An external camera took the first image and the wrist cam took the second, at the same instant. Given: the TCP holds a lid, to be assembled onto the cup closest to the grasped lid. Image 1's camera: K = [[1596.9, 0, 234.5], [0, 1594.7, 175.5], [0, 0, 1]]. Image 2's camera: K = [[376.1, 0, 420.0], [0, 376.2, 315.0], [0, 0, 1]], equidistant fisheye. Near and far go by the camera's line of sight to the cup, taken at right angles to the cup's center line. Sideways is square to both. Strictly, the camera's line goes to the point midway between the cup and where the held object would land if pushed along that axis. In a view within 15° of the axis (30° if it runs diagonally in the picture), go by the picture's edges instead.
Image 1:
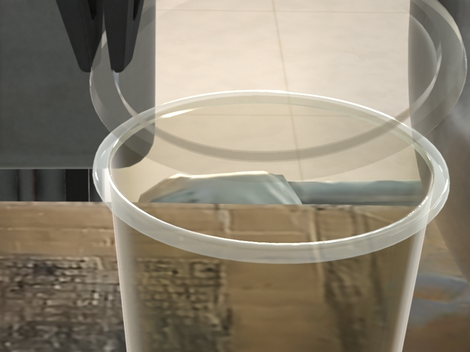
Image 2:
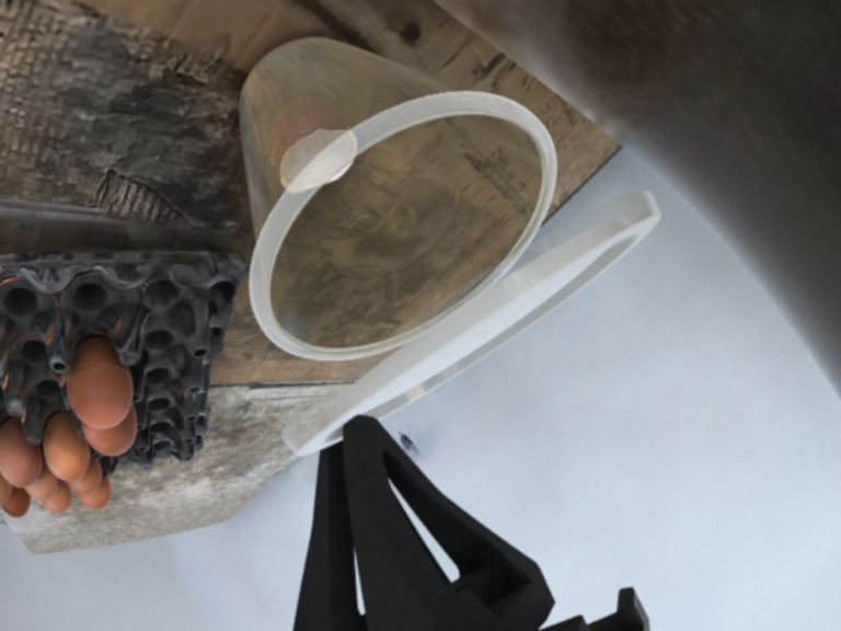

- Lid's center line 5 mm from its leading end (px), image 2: [487, 347]
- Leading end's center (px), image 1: [277, 66]
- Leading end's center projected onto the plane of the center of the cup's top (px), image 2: [420, 254]
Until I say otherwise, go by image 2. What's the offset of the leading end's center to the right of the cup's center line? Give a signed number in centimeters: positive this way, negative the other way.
-0.1
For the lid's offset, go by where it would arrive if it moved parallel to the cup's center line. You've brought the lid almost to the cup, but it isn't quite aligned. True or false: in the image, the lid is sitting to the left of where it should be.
True
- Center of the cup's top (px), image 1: [271, 161]
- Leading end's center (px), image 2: [476, 331]
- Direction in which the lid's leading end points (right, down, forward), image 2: [-0.52, -0.82, 0.22]
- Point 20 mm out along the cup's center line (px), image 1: [274, 102]
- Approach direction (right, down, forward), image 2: [-0.50, -0.76, 0.42]
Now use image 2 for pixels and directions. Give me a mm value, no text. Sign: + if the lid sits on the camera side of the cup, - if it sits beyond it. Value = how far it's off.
5
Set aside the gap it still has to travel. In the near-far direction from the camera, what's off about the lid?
It's too near the camera.
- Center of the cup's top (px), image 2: [426, 259]
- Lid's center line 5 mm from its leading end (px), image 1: [276, 52]
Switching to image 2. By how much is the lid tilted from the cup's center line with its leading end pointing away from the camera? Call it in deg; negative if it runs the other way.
-12
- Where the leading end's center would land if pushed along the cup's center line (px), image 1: [273, 155]
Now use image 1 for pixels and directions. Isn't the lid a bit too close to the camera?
No
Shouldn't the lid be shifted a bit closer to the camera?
Yes
